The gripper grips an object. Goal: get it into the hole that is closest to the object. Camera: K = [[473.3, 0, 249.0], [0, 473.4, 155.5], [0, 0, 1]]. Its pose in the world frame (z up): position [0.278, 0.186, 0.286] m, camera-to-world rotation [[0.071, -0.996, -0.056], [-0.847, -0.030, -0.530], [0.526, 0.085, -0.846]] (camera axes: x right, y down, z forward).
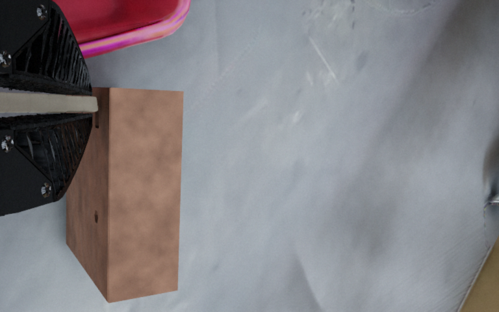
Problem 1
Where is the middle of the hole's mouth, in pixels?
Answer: (97, 116)
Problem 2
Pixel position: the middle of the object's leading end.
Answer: (95, 104)
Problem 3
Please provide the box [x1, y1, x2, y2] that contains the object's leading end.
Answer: [92, 96, 98, 112]
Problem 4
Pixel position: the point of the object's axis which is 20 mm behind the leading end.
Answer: (51, 103)
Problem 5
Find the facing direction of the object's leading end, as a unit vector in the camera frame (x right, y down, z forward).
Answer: [0.65, -0.06, 0.76]
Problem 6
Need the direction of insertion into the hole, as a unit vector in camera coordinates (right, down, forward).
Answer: [0.85, -0.02, 0.53]
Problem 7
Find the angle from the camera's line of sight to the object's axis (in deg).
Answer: 58
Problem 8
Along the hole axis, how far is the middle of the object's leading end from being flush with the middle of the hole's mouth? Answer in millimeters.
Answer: 1 mm
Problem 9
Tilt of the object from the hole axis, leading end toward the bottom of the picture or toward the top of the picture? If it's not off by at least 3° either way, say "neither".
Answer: neither
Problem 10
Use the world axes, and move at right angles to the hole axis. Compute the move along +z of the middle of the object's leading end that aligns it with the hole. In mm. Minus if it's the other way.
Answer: -3
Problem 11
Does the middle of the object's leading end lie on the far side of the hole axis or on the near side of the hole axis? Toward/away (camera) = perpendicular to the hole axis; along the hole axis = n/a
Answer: near side
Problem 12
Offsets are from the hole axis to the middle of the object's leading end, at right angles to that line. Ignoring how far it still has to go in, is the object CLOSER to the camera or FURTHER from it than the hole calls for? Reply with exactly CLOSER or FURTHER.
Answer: CLOSER
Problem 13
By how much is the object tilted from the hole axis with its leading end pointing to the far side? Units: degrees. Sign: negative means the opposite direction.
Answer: +18
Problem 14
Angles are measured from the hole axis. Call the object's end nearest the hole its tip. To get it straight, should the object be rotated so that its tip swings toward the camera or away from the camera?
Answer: Toward the camera
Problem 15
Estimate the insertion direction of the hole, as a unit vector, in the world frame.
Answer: [0.05, -1.00, 0.00]
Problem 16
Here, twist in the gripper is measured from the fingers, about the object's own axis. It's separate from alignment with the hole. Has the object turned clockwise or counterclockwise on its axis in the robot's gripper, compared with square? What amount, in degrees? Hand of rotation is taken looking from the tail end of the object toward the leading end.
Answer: Can't tell exactly from this view: somewhere between 11° clockwise and 17° counterclockwise. I'd look again from closer, or from another side.
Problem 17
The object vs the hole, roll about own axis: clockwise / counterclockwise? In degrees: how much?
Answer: Hard to tell from this view: somewhere between 10° clockwise and 19° counterclockwise. I'd look again from closer, or from another side.
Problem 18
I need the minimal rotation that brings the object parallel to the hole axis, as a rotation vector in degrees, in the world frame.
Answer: [-18, -1, -1]
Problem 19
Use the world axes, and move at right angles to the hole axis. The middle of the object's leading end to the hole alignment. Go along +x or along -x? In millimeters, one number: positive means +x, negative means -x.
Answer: -5
